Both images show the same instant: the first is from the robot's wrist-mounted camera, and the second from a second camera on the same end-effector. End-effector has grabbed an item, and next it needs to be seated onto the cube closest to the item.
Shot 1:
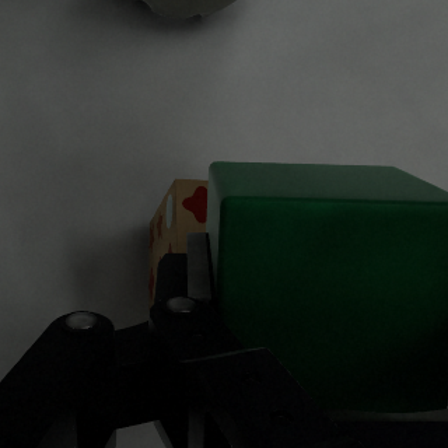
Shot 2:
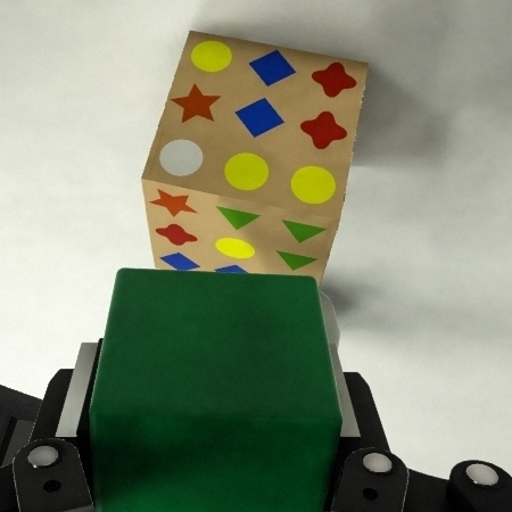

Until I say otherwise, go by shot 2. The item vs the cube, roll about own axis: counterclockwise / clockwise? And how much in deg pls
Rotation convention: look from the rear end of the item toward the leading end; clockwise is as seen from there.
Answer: Counterclockwise, 1°
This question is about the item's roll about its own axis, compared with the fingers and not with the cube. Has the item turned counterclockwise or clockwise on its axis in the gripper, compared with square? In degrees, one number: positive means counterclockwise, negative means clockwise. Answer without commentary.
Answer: -1
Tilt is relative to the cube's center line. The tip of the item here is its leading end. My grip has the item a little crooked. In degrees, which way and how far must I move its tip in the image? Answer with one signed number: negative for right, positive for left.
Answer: -9°
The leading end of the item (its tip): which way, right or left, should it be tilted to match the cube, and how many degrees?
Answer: Right, 9°
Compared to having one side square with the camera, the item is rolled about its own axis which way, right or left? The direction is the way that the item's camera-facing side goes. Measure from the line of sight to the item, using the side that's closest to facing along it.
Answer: Right
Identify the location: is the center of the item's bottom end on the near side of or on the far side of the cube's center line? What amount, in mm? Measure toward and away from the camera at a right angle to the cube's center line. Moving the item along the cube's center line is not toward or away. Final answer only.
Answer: Near side, 5.5 mm
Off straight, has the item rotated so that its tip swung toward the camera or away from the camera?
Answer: Away from the camera
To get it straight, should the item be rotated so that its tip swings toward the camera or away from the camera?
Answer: Toward the camera
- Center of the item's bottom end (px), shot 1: (295,253)
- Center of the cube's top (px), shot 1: (257,259)
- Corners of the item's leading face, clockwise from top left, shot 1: (208,160), (397,165), (375,339), (201,334)
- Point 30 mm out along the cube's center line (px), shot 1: (292,236)
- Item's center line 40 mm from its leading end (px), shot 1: (328,305)
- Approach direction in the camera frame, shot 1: [-0.21, 0.23, 0.95]
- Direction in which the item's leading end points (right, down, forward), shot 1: [0.00, -0.28, 0.96]
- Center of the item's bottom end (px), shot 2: (212,344)
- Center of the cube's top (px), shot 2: (235,248)
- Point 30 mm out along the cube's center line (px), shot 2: (212,342)
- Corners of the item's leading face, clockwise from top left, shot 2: (117,264), (317,273), (294,414), (121,407)
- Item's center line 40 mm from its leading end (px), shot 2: (211,462)
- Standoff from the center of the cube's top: 32.6 mm
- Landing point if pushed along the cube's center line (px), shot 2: (238,239)
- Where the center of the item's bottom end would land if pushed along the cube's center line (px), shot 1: (256,276)
